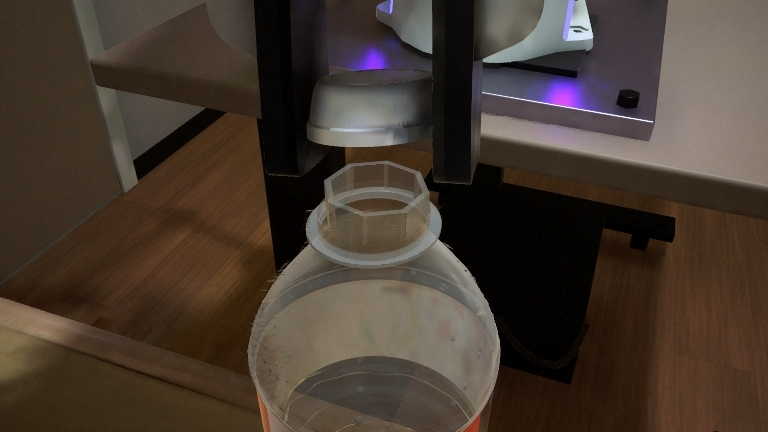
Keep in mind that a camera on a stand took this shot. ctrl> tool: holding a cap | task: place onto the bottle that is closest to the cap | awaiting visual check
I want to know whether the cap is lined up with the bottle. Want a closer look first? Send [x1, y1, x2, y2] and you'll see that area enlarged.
[270, 30, 510, 270]
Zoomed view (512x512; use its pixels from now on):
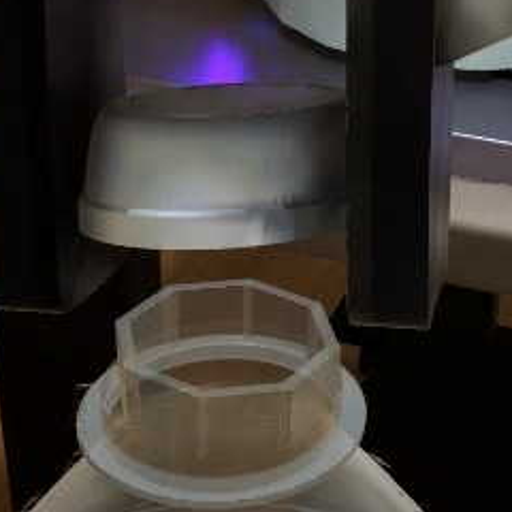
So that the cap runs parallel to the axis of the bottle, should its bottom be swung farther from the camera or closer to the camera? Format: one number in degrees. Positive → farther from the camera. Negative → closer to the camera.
+16
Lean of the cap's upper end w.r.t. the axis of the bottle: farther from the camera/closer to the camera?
farther
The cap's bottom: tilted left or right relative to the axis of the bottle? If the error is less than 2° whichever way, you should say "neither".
neither
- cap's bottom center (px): x=227, y=220
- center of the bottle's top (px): x=226, y=332
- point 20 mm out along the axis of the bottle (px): x=226, y=158
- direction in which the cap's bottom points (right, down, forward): [0.02, 0.94, 0.34]
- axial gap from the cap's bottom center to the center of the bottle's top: 13.6 mm
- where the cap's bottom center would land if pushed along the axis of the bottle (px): x=227, y=335
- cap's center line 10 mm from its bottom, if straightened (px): x=227, y=126
